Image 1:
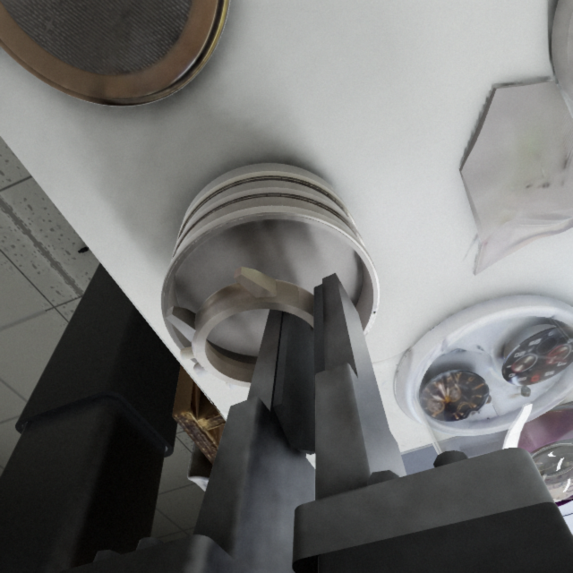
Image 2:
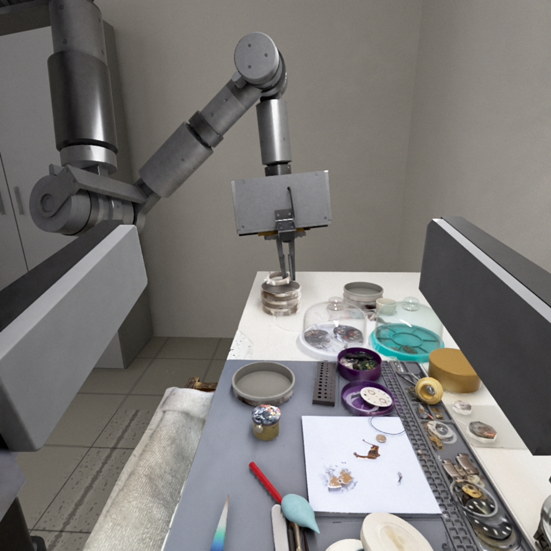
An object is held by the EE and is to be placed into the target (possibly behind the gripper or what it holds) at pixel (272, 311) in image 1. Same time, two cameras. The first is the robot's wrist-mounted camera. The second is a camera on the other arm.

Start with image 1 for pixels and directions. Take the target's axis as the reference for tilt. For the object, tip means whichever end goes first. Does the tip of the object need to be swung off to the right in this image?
No.
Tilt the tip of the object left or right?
Left
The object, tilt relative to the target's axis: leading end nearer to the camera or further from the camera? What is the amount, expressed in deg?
Nearer, 6.5°
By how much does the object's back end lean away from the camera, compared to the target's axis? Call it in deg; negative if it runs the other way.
6.5
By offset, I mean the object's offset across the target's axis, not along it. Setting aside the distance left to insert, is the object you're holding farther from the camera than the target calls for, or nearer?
Nearer
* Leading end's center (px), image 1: [262, 326]
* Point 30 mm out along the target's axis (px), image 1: [279, 384]
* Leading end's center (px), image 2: [278, 280]
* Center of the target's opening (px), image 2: [280, 285]
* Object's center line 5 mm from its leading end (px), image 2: [278, 278]
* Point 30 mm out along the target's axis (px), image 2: [280, 268]
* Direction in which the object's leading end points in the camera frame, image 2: [0.08, 0.91, 0.40]
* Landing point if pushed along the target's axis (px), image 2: [278, 285]
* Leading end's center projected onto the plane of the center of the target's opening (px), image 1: [261, 309]
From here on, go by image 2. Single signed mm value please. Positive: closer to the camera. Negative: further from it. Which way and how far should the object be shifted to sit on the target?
2.3
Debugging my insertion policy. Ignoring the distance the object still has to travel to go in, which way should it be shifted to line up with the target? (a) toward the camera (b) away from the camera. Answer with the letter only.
a
